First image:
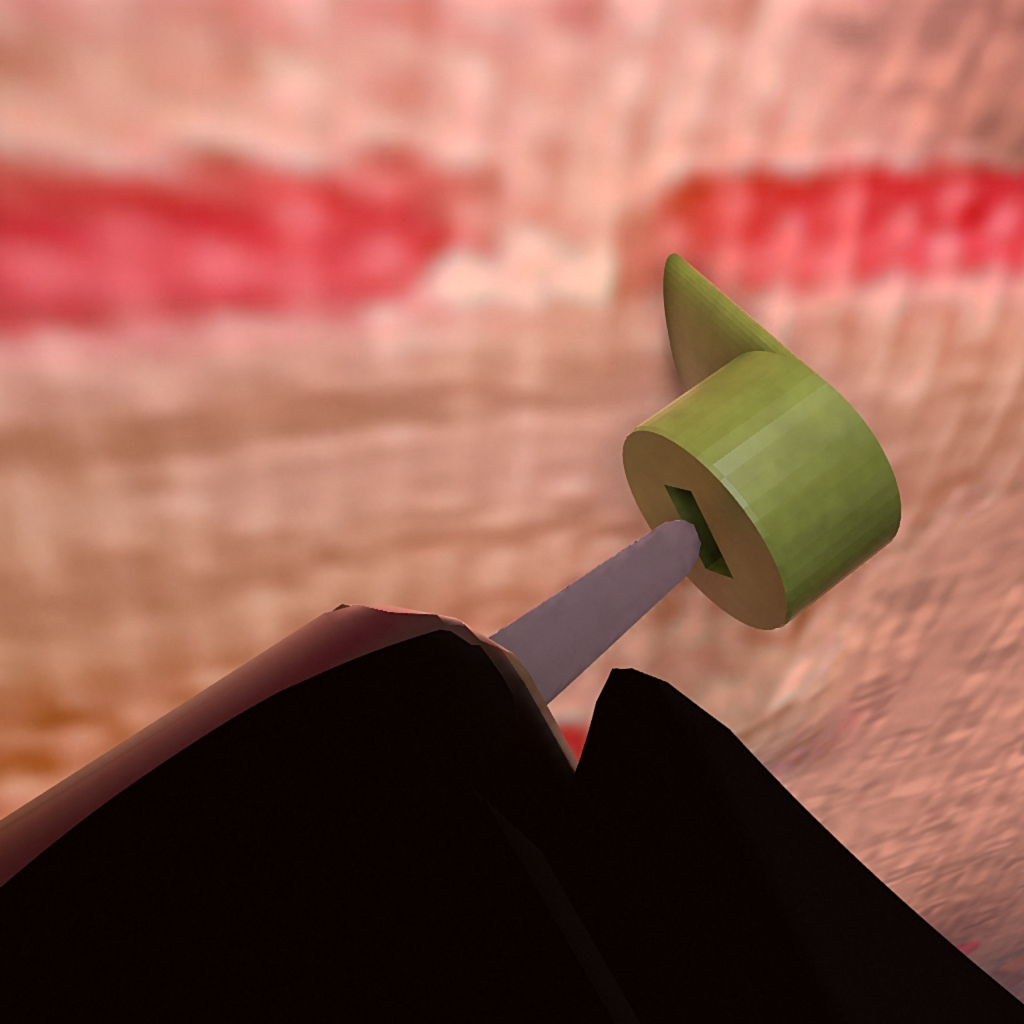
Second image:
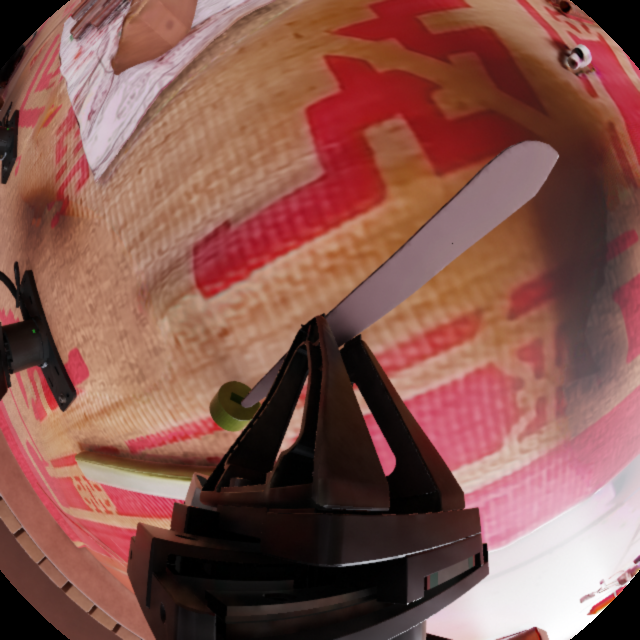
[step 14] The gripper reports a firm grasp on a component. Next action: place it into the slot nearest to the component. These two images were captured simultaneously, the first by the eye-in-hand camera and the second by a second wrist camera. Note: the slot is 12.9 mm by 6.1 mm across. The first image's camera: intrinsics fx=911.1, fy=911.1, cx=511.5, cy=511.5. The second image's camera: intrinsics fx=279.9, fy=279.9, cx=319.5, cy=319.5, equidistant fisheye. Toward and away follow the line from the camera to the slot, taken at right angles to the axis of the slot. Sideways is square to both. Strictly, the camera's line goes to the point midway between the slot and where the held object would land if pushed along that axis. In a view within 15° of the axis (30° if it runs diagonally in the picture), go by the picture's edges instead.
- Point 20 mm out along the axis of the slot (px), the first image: (563, 631)
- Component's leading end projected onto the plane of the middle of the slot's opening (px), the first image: (712, 521)
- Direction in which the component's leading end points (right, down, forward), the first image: [0.79, -0.52, 0.32]
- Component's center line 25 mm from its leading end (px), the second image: (264, 390)
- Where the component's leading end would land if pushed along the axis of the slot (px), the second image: (241, 407)

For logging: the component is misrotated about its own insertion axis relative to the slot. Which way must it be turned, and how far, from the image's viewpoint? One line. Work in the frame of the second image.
clockwise 6 degrees

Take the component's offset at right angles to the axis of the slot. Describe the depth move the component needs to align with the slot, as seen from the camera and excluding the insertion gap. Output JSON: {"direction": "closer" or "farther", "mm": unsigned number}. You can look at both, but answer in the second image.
{"direction": "farther", "mm": 3.4}

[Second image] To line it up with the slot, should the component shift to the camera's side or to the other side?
the other side

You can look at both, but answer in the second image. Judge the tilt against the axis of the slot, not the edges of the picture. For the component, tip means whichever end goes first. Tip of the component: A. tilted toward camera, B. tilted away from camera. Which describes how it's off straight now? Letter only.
B

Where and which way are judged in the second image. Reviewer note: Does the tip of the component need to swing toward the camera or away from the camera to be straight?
The tip needs to swing 4° toward the camera.

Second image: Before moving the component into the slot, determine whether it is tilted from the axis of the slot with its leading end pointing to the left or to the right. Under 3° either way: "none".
Left

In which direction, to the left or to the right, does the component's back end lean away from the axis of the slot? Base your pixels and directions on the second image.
Right
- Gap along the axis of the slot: 2.1 mm
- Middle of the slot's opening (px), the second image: (239, 400)
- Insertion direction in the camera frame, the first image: [0.80, -0.56, 0.21]
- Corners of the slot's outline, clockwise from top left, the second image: (231, 391), (249, 401), (247, 408), (229, 399)
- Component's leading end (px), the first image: (697, 532)
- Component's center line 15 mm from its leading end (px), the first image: (595, 607)
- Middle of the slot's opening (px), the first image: (698, 531)
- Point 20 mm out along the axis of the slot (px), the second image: (254, 383)
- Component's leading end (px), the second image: (243, 406)

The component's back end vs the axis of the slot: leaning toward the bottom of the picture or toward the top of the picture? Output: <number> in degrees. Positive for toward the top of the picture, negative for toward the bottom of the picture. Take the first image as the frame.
0
